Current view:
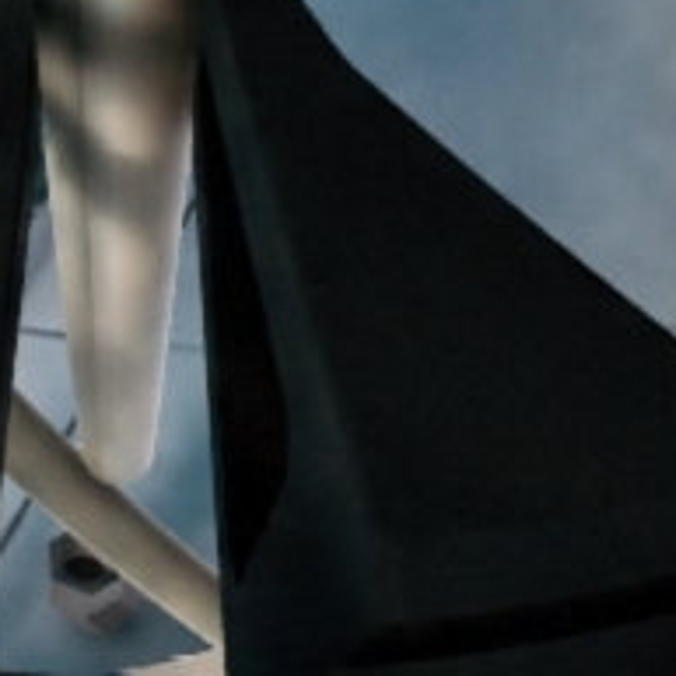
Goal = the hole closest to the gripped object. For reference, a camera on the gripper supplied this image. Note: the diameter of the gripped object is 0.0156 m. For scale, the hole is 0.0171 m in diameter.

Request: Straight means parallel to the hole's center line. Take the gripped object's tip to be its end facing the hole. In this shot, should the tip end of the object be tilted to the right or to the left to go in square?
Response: It should be tilted to the left.

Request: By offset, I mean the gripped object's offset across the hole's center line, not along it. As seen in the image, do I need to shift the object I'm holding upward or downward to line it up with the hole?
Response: upward

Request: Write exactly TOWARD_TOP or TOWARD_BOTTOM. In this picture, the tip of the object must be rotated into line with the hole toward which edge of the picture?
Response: TOWARD_BOTTOM

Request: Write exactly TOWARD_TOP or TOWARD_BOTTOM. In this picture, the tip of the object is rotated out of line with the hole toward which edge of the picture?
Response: TOWARD_TOP
